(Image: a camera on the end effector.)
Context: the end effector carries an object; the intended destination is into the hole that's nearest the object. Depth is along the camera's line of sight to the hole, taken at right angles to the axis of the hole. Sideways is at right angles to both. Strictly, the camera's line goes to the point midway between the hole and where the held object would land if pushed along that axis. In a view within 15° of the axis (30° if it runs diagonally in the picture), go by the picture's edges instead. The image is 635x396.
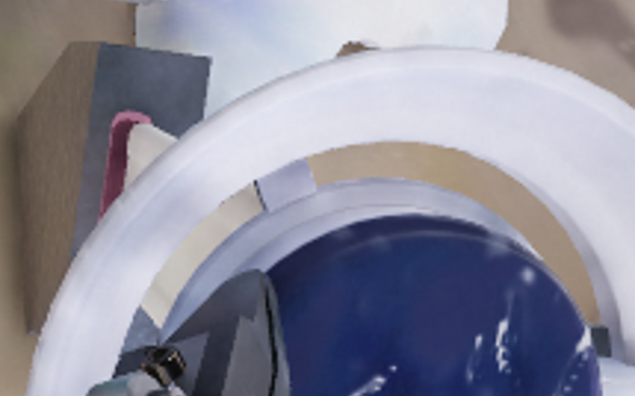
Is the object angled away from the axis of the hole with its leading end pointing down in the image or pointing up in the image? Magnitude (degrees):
Up, 6 degrees
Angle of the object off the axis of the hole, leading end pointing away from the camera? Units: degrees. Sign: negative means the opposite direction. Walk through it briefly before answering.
Leading end at (133, 198)
50 mm back along its center line: (171, 231)
If it were straight, that would be at (189, 221)
The difference has a component of 11.9 px closer to the camera
At about 3.03 px/mm, that's 11.9 / 3.03 = 3.9 mm
Its tail end leans asin(3.9 / 50) = 4° that way, so its leading end points farther from the camera
Answer: 4
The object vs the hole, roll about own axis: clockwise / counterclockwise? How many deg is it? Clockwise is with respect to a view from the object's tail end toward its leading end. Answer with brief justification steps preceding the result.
Across its leading end, its midline runs from (120, 271) to (145, 123)
Matched to the hole, that would run from (121, 271) to (145, 123)
So it's rolled about 0°
Answer: 0 degrees
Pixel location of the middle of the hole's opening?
(122, 199)
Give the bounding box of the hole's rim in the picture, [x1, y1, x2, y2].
[93, 117, 151, 279]
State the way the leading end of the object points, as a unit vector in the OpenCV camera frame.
[-0.14, -0.18, 0.97]
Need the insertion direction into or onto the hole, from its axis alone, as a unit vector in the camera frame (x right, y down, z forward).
[-0.25, -0.12, 0.96]
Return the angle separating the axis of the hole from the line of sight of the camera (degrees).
21 degrees
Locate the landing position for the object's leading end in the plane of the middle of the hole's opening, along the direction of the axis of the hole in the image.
(129, 197)
